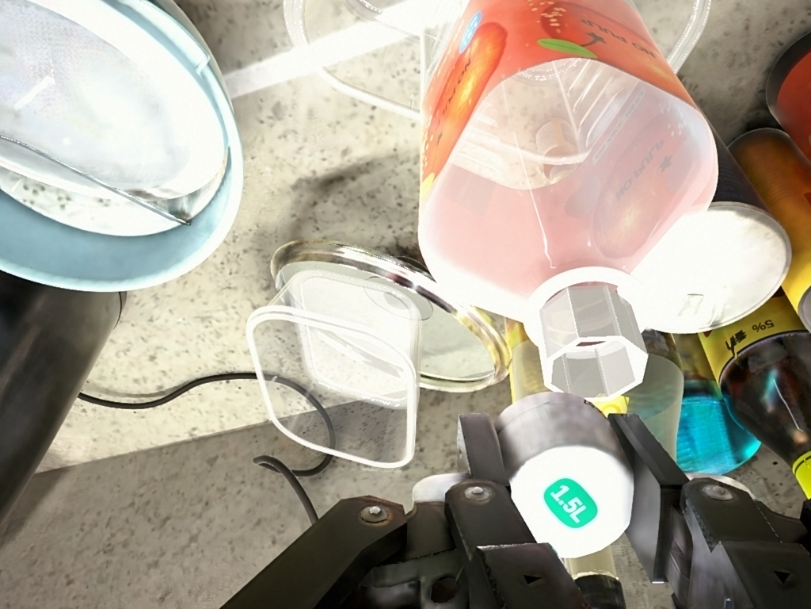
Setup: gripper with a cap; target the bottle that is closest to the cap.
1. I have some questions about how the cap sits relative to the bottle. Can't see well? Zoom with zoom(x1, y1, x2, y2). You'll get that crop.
zoom(380, 220, 740, 580)
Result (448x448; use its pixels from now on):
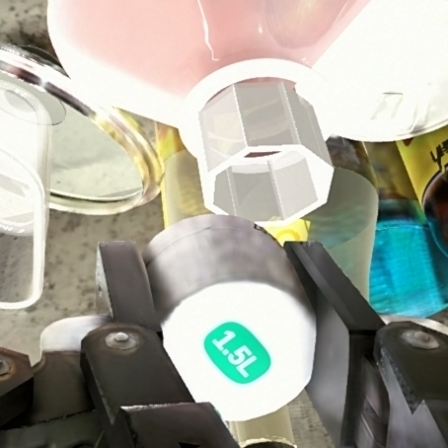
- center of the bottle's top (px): (267, 188)
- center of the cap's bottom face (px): (211, 284)
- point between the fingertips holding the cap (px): (205, 288)
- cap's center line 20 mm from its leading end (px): (234, 344)
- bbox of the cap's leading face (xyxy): [131, 213, 291, 352]
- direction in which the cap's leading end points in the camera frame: [0.00, -0.32, 0.95]
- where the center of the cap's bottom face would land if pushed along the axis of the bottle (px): (203, 230)
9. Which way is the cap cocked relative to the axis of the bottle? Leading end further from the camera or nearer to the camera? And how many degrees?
further, 22.9°
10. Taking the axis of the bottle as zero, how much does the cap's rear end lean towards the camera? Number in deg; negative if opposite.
22.9
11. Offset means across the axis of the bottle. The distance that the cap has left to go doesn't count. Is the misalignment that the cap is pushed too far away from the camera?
Yes
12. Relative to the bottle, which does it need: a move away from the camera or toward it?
toward
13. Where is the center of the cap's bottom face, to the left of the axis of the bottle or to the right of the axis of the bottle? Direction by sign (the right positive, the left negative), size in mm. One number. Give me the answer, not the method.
-14.1
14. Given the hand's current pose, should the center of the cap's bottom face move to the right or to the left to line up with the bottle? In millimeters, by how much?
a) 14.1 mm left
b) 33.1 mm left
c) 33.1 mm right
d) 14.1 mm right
d
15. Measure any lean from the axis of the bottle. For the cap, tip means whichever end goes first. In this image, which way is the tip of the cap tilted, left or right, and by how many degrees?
Left, 7.6 degrees
